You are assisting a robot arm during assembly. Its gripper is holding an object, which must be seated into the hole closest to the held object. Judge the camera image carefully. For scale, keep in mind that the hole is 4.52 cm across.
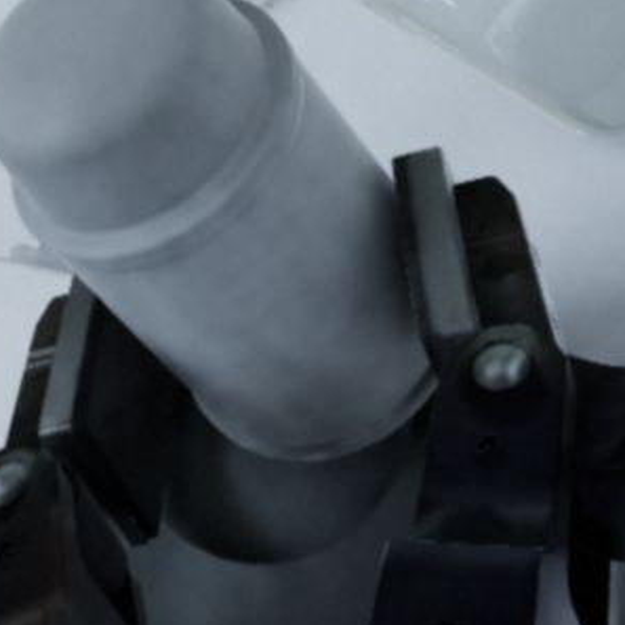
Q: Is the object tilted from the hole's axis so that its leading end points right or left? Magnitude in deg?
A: 3 degrees right

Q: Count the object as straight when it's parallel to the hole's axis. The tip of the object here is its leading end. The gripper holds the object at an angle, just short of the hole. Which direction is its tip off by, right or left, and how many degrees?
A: Right, 3 degrees

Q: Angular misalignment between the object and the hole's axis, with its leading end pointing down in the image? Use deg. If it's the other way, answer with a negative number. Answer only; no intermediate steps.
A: 5

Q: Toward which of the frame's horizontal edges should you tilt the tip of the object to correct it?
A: Toward the top edge

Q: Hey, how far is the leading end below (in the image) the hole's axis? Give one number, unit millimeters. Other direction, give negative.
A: -10.3

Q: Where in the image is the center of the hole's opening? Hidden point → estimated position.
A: (263, 402)

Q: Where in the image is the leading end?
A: (320, 319)

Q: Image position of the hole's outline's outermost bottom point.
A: (274, 563)

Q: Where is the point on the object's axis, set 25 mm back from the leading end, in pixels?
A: (248, 237)

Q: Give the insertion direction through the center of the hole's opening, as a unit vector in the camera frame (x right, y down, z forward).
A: [0.45, 0.52, 0.73]

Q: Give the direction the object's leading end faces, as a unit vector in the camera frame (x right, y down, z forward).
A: [0.50, 0.58, 0.65]

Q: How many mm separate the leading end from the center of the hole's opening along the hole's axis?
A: 2.3 mm

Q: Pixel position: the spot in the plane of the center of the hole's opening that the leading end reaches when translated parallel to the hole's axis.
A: (325, 325)

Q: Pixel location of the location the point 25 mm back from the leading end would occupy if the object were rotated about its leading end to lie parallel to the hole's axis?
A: (258, 249)
